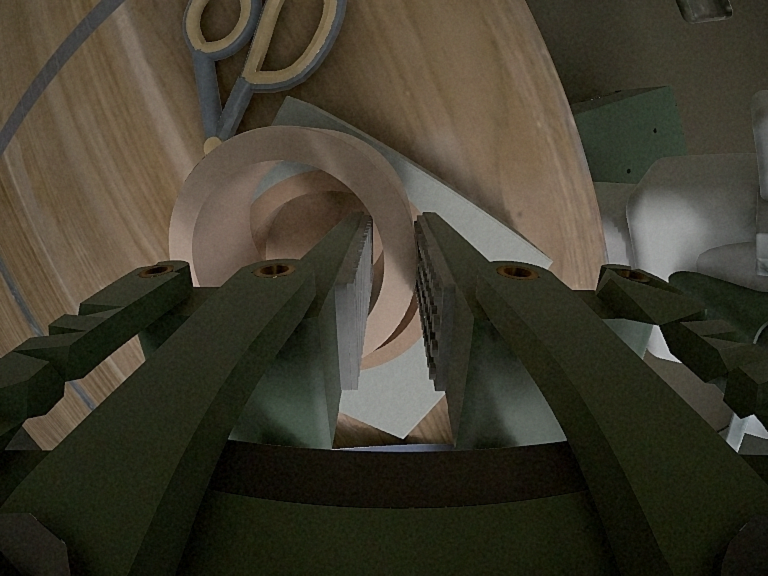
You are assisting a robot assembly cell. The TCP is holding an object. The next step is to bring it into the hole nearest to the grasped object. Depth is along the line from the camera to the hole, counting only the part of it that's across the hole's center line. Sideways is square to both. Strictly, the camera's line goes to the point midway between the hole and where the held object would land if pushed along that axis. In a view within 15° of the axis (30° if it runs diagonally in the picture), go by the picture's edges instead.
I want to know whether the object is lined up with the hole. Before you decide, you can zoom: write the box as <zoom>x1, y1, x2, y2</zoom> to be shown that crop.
<zoom>60, 30, 520, 490</zoom>
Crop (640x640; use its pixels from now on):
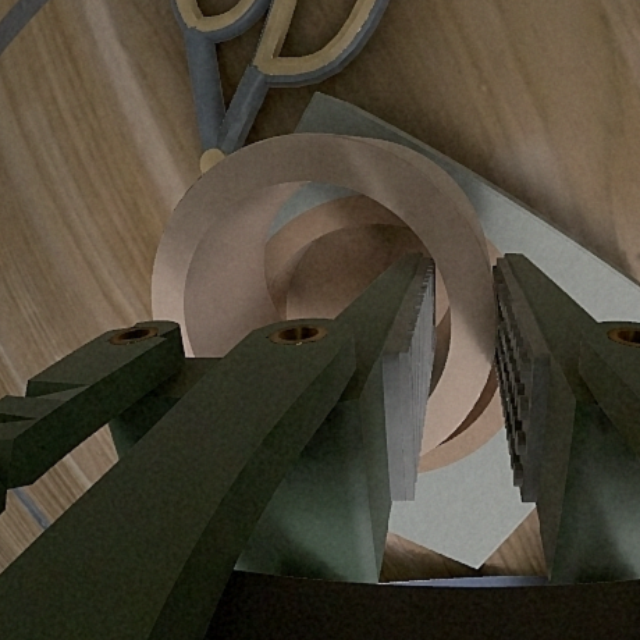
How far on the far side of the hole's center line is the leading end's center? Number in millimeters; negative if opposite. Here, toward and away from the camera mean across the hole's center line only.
-20.7
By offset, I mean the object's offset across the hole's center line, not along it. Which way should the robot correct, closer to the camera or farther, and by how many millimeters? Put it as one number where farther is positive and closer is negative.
+20.7 mm
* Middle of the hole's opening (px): [378, 350]
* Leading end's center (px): [356, 269]
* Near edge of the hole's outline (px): [441, 241]
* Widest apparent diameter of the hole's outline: 249 px
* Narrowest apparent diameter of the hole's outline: 228 px
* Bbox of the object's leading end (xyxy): [236, 138, 488, 387]
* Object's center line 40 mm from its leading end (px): [320, 311]
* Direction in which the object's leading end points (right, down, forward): [0.03, -0.40, 0.92]
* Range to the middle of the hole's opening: 16.2 cm
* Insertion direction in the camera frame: [0.02, -0.41, 0.91]
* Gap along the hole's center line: 1.7 mm
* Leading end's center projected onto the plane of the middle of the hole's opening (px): [357, 268]
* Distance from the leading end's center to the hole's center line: 27.5 mm
